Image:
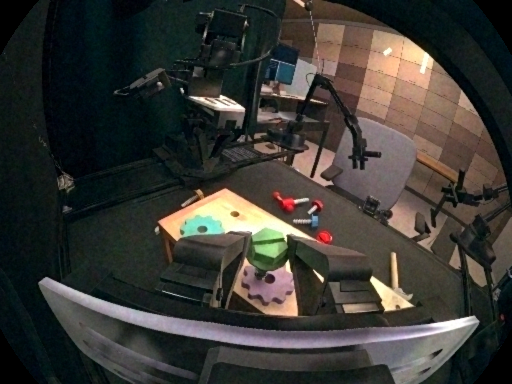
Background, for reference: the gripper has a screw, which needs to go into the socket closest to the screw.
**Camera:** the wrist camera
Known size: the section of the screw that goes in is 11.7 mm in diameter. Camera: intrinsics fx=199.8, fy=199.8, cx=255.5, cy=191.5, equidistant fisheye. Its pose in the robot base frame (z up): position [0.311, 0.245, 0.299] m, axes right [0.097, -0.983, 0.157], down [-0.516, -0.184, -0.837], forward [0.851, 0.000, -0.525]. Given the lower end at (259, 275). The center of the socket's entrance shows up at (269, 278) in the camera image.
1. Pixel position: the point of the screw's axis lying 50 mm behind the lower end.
(267, 247)
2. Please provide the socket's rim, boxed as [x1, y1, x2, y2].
[263, 273, 275, 283]
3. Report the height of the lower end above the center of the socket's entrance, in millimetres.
4 mm
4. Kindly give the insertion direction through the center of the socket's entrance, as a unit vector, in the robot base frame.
[0.00, 0.00, -1.00]
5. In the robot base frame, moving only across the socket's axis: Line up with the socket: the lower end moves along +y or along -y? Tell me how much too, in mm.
-y, 10 mm
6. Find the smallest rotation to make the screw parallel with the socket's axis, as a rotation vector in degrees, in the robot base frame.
[2, 9, 0]
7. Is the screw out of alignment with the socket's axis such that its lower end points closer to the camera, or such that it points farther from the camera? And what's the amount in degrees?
Farther, 9.7 degrees
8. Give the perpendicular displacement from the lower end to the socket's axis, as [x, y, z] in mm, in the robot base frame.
[0.7, -10.0, 0.0]
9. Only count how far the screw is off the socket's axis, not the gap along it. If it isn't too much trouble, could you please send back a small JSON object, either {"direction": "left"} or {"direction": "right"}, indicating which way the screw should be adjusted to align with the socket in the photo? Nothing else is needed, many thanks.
{"direction": "right"}
